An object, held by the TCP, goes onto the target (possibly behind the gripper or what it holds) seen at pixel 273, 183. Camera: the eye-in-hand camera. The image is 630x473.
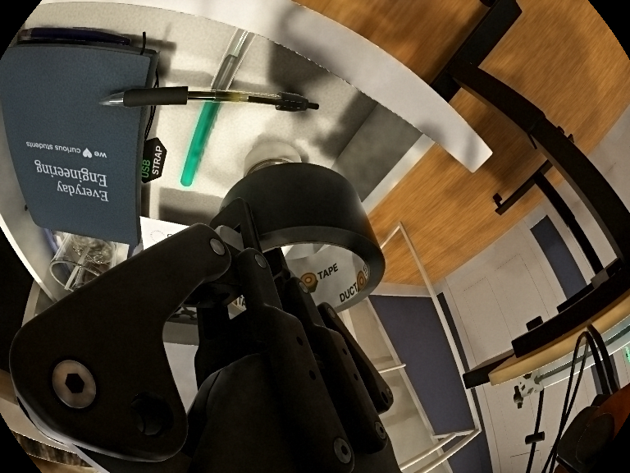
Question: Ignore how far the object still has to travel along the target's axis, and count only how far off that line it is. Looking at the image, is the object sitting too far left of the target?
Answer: No
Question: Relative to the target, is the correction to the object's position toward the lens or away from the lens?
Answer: Toward the lens
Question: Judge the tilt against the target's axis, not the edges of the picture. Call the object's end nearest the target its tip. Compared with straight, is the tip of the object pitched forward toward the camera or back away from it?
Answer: The tip is pitched back away from the camera.
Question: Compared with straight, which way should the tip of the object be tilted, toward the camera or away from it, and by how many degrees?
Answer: Toward the camera, 4°
